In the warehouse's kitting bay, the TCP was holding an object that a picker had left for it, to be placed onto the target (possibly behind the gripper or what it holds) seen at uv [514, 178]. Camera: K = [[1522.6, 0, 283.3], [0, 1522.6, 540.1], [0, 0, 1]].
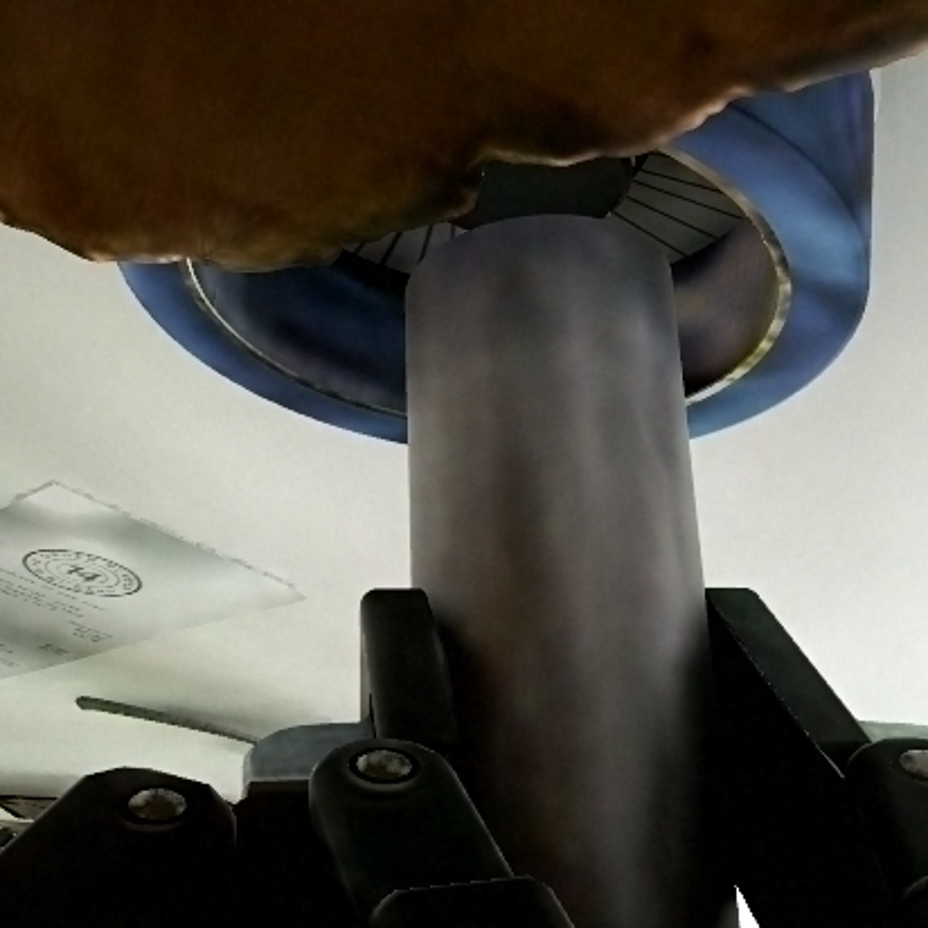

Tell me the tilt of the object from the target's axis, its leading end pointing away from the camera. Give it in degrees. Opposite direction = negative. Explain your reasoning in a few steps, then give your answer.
If it were straight, the object would be seen about 58° from end-on
It's seen about 57° from end-on
Its back end leans 58 - 57 = 1° nearer to the camera, so its leading end points further from the camera
So: 1
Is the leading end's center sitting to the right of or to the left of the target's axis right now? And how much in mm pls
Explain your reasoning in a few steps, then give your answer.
Leading end at (536, 293), target at (514, 178)
Gap along the axis ≈ 20.0 mm
Pushed straight on, it lands at (553, 155)
Its miss has a component of 36.1 px to the right
Scale that way ≈ 8.0 px/mm
Offset = 36.1 / 8.0 = 4.5 mm
So: 4.5 mm right
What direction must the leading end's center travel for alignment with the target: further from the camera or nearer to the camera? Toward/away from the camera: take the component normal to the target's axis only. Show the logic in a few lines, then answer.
Leading end at (536, 293), target at (514, 178)
Gap along the axis ≈ 20.0 mm
Pushed straight on, it lands at (553, 155)
Its miss has a component of 25.6 px nearer to the camera
Scale that way ≈ 4.87 px/mm
Offset = 25.6 / 4.87 = 5.3 mm
So: further
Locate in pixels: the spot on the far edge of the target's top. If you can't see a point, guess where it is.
(506, 243)
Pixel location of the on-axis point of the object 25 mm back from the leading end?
(548, 481)
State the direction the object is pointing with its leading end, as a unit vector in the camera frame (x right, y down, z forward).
[0.01, -0.91, 0.41]
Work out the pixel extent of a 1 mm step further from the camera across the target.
4.7
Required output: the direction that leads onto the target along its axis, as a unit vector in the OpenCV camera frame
[0.16, -0.92, 0.37]
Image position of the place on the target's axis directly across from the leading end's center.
(496, 312)
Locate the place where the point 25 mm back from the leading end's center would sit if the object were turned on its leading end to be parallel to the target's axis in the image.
(514, 482)
